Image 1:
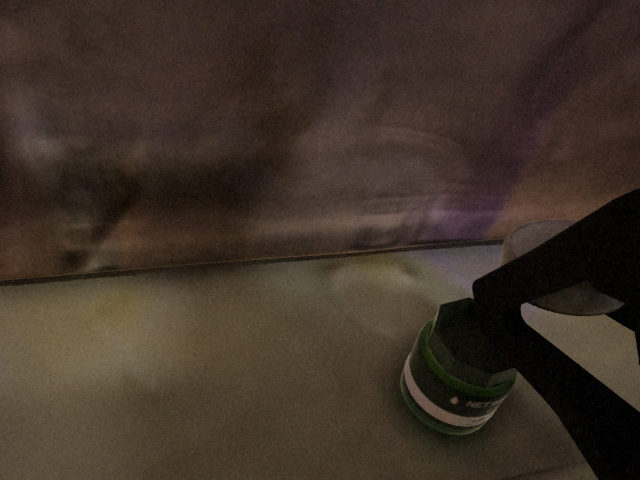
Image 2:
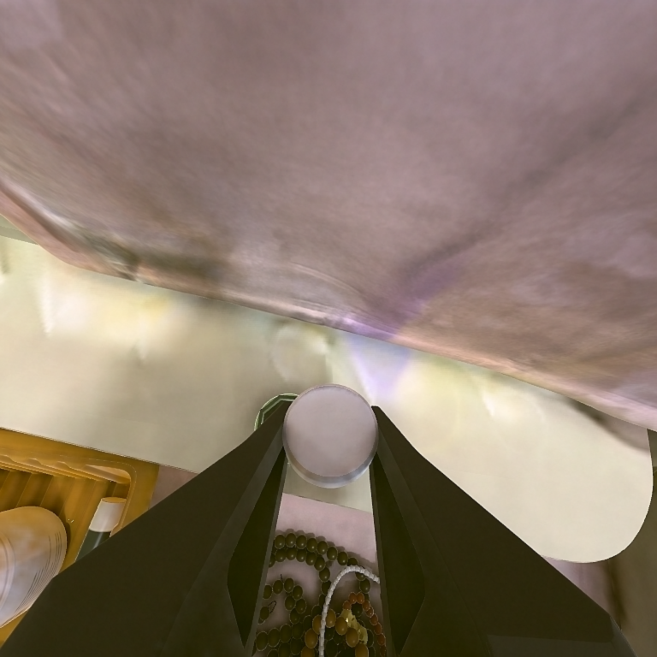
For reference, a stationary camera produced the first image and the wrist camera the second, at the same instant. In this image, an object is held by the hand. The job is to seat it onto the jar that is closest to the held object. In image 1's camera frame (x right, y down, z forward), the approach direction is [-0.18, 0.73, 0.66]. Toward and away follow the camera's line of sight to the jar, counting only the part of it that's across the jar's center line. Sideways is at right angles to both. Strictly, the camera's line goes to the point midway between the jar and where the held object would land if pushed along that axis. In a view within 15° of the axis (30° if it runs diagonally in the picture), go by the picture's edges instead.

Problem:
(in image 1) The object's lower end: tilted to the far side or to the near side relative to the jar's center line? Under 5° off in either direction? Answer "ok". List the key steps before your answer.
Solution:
Lower end at [562, 279]
10 mm back along its center line: [569, 245]
If it were straight, that would be at [580, 251]
The difference has a component of 0.9 px to the far side
At about 2.22 px/mm, that's 0.9 / 2.22 = 0.4 mm
Its rear end leans asin(0.4 / 10) = 2° that way, so its lower end points to the near side
=> ok

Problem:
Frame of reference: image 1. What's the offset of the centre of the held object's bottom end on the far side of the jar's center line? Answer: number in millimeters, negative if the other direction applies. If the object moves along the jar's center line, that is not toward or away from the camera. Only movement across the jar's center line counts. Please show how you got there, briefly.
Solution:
Lower end at [562, 279], jar at [480, 333]
Gap along the axis ≈ 21.0 mm
Pushed straight on, it lands at [529, 330]
Its miss has a component of 28.1 px to the far side
Scale that way ≈ 2.43 px/mm
Offset = 28.1 / 2.43 = 11.6 mm
=> 11.6

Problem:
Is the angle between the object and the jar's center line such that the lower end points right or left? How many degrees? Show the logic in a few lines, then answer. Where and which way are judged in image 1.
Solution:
Lower end at [562, 279]
10 mm back along its center line: [569, 245]
If it were straight, that would be at [580, 251]
The difference has a component of 12.7 px left
At about 4.3 px/mm, that's 12.7 / 4.3 = 3.0 mm
Its rear end leans asin(3.0 / 10) = 17° that way, so its lower end points right
=> Right, 17°
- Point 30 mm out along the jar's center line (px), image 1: [525, 255]
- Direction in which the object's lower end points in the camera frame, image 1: [0.04, 0.86, 0.50]
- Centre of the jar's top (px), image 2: [287, 425]
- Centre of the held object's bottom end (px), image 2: [329, 435]
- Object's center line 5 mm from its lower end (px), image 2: [330, 431]
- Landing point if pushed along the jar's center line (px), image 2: [323, 437]

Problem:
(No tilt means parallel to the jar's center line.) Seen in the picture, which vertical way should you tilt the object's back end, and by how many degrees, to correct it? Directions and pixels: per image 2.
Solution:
Down, 16°

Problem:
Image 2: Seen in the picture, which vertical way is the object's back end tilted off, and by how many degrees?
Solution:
Up, 16°
